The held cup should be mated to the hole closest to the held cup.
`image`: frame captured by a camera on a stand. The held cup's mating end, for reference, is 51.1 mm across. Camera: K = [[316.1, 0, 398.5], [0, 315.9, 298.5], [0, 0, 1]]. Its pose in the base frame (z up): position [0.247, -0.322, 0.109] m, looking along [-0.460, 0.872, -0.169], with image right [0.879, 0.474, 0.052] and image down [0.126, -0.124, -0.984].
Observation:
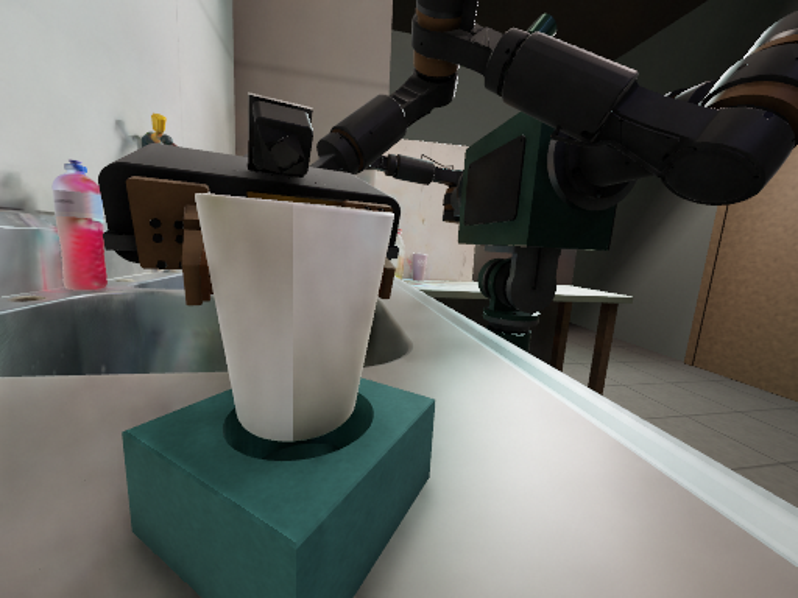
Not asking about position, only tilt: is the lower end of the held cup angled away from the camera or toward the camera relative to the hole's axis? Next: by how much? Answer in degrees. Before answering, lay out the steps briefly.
If it were straight, the held cup would be seen about 62° from end-on
It's seen about 56° from end-on
Its upper end leans 62 - 56 = 6° toward the camera, so its lower end points away from the camera
So: away, 6°

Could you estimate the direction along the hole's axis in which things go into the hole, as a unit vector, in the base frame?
[0.00, 0.00, -1.00]

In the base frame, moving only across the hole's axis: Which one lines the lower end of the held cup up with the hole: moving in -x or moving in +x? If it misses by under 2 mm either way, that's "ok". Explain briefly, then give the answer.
Move right ≈ 1.5 mm, along [0.70, 0.71, 0.00]
Move away from the camera ≈ 0.5 mm, along [-0.71, 0.70, 0.00]
x: 1.5 × 0.7 + 0.5 × -0.71 = 0.7 mm
So: ok

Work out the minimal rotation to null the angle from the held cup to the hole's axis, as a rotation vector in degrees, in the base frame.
[-4, -5, 0]

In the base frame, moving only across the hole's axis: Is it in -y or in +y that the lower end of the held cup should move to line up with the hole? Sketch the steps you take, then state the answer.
Move right ≈ 1.5 mm, along [0.70, 0.71, 0.00]
Move away from the camera ≈ 0.5 mm, along [-0.71, 0.70, 0.00]
y: 1.5 × 0.71 + 0.5 × 0.7 = 1.4 mm
So: +y

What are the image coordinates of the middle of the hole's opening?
x=303, y=413

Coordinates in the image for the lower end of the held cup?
x=299, y=403

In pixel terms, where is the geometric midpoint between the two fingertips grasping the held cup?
x=303, y=284

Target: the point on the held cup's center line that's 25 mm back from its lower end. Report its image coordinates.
x=300, y=345

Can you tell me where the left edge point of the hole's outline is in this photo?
x=223, y=421

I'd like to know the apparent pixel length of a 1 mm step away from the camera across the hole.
1.3

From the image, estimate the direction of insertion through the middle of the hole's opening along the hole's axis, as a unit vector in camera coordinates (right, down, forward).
[-0.05, 0.98, 0.17]

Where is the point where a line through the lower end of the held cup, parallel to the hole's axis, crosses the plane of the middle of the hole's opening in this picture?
x=299, y=414
